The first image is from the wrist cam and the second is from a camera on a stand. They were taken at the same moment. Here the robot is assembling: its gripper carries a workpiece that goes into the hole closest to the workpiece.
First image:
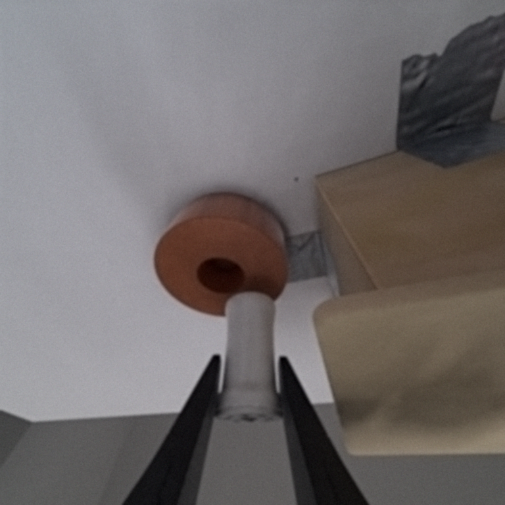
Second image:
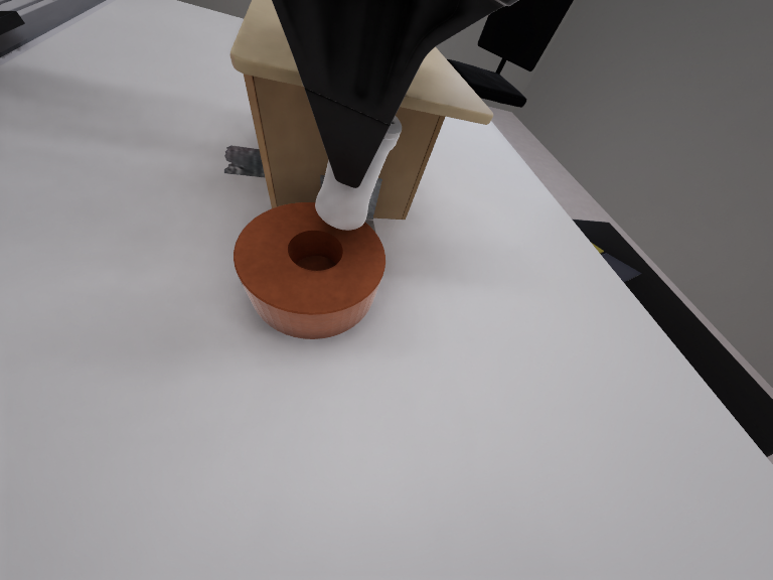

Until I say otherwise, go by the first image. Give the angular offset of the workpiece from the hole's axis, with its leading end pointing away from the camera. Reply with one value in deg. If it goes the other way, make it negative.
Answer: -8.3
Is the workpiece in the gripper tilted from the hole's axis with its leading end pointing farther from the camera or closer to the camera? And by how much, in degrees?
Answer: 8.3° closer
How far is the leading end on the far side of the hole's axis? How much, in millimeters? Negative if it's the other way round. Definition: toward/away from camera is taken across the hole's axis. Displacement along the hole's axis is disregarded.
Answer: 6.1
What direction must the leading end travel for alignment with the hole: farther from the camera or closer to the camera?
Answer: Closer
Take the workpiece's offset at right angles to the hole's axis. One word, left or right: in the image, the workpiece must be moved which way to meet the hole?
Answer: left
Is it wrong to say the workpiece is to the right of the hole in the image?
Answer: No
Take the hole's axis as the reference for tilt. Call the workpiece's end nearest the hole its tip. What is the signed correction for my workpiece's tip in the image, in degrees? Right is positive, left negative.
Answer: 3.1°
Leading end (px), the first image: [250, 305]
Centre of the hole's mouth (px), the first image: [220, 276]
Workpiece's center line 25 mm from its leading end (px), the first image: [250, 346]
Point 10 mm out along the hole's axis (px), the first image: [218, 287]
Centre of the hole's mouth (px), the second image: [316, 249]
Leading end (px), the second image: [340, 212]
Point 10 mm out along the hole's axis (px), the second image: [315, 237]
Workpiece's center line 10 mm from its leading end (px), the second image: [344, 199]
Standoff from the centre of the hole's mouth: 14.8 mm
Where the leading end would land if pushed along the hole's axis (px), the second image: [339, 230]
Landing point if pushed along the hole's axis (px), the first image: [252, 287]
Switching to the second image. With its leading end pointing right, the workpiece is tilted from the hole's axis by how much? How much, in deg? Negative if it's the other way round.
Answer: -8.8
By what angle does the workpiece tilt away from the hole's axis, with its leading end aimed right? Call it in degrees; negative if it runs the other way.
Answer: -8.8
